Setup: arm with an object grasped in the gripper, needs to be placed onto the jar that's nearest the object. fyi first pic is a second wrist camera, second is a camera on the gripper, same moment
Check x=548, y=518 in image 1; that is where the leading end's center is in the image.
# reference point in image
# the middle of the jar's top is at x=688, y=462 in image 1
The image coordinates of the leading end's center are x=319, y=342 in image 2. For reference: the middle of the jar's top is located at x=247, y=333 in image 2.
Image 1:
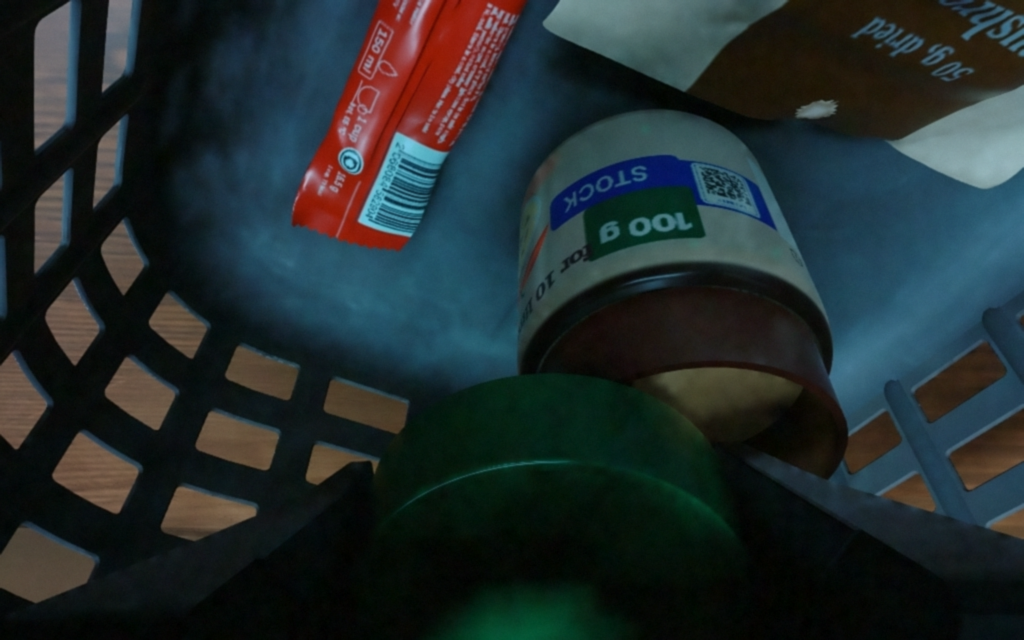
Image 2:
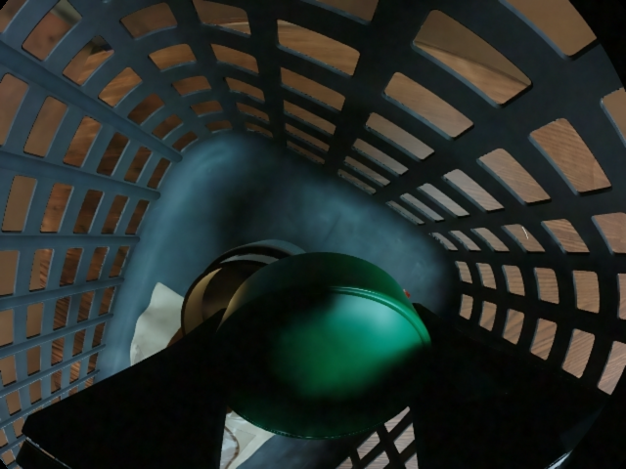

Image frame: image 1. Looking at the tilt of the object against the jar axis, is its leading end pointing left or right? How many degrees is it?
1 degree left
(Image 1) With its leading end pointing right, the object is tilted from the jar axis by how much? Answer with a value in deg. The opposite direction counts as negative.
-1
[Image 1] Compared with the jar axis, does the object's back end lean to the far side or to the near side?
near side
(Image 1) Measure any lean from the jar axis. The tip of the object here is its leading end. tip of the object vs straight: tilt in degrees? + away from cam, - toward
+14°
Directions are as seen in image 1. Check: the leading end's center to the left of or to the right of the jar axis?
left
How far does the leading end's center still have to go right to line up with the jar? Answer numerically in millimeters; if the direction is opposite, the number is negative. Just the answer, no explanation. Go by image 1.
27.8
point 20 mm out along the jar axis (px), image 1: x=707, y=558
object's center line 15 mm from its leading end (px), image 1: x=550, y=584
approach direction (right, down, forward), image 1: [0.01, -0.70, 0.71]
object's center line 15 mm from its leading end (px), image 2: x=321, y=372
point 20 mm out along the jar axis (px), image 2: x=234, y=356
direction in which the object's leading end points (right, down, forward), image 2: [-0.01, -0.27, 0.96]
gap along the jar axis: 10.4 mm
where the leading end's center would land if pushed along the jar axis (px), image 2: x=318, y=331
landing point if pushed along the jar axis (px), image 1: x=546, y=471
